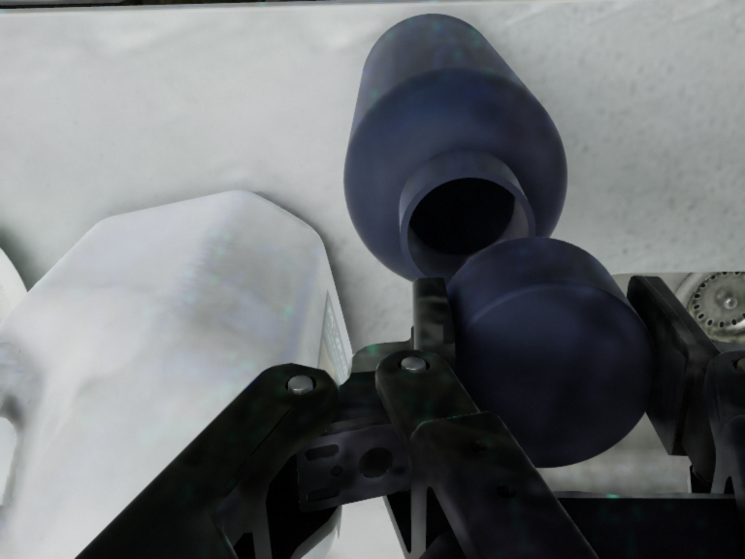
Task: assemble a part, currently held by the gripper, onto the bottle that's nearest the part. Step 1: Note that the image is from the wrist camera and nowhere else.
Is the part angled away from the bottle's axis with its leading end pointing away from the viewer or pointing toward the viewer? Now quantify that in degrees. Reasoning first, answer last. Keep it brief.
If it were straight, the part would be seen about 29° from end-on
It's seen about 27° from end-on
Its back end leans 29 - 27 = 2° toward the viewer, so its leading end points away from the viewer
Answer: 2° away
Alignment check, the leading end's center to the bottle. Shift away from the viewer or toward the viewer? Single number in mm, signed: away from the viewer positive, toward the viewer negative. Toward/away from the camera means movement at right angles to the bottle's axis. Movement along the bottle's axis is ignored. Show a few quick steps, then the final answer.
Leading end at [527, 322], bottle at [467, 235]
Gap along the axis ≈ 35.0 mm
Pushed straight on, it lands at [507, 261]
Its miss has a component of 36.2 px away from the viewer
Scale that way ≈ 3.4 px/mm
Offset = 36.2 / 3.4 = 10.6 mm
Answer: -10.6
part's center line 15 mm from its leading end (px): [539, 352]
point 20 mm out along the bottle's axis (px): [475, 265]
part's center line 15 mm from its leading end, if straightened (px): [539, 355]
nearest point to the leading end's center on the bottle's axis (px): [481, 292]
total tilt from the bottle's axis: 2°
